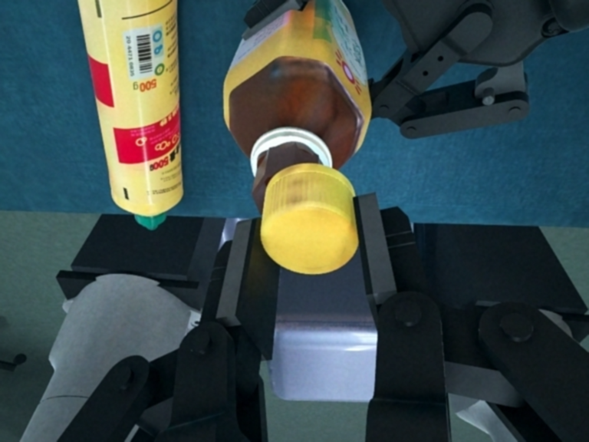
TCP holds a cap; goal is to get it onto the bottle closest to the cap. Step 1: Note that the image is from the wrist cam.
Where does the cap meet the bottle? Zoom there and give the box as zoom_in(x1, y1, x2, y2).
zoom_in(210, 110, 400, 300)
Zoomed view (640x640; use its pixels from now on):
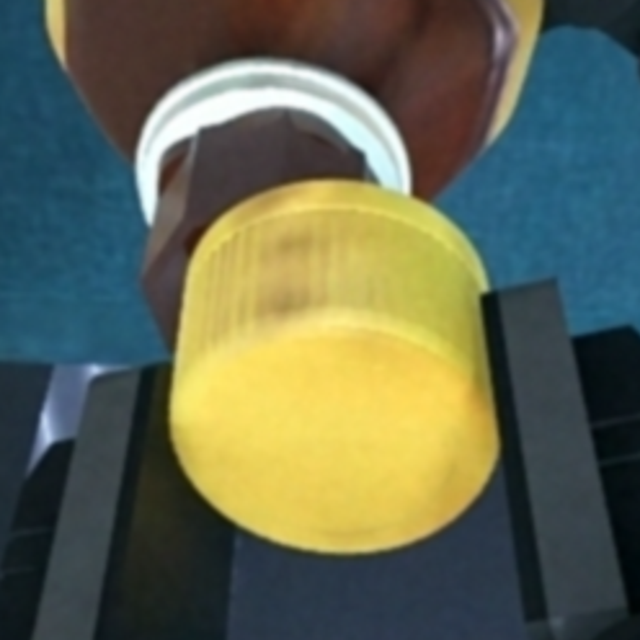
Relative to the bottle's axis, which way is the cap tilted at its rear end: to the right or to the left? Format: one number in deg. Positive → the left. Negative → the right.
0
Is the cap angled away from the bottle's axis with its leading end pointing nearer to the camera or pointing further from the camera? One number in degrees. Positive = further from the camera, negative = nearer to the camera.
0
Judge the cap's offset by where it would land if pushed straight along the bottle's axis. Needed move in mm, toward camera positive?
-2 mm
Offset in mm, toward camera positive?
2 mm
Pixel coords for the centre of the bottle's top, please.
[262, 299]
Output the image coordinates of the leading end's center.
[333, 307]
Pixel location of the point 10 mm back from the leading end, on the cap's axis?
[331, 377]
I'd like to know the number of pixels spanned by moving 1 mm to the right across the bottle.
10.1
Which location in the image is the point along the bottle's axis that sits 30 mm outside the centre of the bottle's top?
[242, 528]
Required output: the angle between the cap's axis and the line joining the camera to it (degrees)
40
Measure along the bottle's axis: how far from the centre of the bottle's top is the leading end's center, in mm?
3 mm
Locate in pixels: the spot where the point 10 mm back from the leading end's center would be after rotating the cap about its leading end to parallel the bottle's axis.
[331, 377]
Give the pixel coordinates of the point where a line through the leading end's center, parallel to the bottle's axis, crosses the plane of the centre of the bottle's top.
[334, 286]
